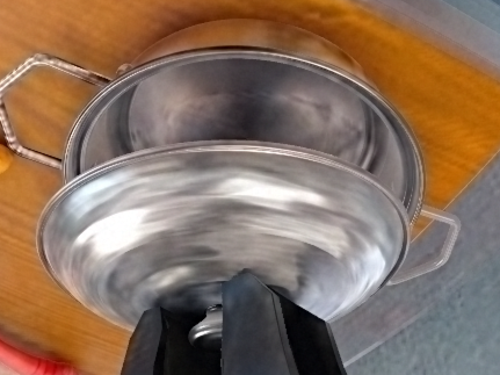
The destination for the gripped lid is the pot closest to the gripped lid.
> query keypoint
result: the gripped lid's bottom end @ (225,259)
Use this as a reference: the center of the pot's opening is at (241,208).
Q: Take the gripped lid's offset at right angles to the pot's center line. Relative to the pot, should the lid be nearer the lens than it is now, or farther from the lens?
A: Nearer

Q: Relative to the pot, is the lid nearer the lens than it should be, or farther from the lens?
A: Farther

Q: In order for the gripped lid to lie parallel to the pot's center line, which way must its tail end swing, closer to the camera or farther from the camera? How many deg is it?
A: 6.4 degrees closer

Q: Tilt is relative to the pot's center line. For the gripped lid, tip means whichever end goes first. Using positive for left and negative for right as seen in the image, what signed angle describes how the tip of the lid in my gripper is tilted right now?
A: 5.6°

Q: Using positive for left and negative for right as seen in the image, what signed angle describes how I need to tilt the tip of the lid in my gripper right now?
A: -5.6°
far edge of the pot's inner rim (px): (231,303)
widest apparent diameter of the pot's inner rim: 352 px
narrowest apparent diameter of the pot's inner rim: 246 px
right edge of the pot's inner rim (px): (413,218)
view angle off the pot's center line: 47.5 degrees
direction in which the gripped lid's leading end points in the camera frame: [0.00, -0.62, 0.78]
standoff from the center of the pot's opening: 14.6 mm
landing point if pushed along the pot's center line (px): (229,218)
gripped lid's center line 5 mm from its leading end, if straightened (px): (223,275)
